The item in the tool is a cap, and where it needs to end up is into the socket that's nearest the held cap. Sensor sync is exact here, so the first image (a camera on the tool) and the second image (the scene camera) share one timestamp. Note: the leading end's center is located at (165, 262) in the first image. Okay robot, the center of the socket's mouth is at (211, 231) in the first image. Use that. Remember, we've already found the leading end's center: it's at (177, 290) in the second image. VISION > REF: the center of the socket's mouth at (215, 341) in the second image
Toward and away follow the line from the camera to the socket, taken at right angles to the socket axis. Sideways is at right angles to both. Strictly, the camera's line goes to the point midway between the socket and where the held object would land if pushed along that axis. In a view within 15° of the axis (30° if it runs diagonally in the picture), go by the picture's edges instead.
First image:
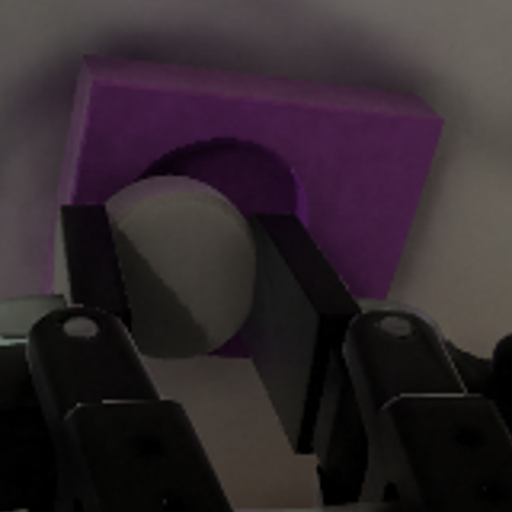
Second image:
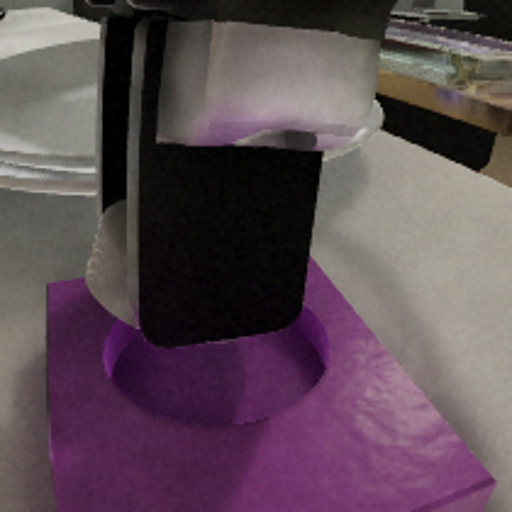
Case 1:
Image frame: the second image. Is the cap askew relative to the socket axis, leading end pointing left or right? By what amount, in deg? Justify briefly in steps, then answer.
Leading end at (177, 290)
10 mm back along its center line: (192, 231)
If it were straight, that would be at (172, 232)
The difference has a component of 19.2 px right
At about 6.75 px/mm, that's 19.2 / 6.75 = 2.8 mm
Its tail end leans asin(2.8 / 10) = 16° that way, so its leading end points left
Final answer: Left, 16 degrees

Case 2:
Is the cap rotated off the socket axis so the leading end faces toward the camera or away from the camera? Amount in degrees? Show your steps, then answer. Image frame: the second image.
If it were straight, the cap would be seen about 57° from end-on
It's seen about 63° from end-on
Its tail end leans 63 - 57 = 6° away from the camera, so its leading end points toward the camera
Final answer: Toward, 6 degrees

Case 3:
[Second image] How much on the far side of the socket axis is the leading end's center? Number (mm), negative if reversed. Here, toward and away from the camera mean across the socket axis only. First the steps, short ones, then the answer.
The second image: leading end at (177, 290), socket at (215, 341)
The first image: leading end at (165, 262), socket at (211, 231)
Let g be the gap along the axis, d the offset away from the second image's camera, and s the offset to the right in the second image
s ≈ -5.4 mm
In the second image it looks 8.1 mm out along the axis: 0.78 g + 0.62 d + 0.03 s = 8.1
In the first image it looks 1.3 mm out along the axis: 0.55 g - 0.6 d - 0.58 s = 1.3
Solving: g = 4.7 mm, d = 7.4 mm
Final answer: 7.4
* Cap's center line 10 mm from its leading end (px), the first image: (179, 278)
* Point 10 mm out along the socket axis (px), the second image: (213, 285)
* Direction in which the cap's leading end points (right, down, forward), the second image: [-0.34, 0.89, 0.30]
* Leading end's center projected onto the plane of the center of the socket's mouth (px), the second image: (179, 315)
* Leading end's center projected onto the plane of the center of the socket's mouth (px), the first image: (159, 248)

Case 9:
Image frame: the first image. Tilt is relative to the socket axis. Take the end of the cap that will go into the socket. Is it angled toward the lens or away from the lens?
Away from the lens

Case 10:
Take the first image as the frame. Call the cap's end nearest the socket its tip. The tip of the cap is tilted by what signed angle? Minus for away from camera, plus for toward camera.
-15°
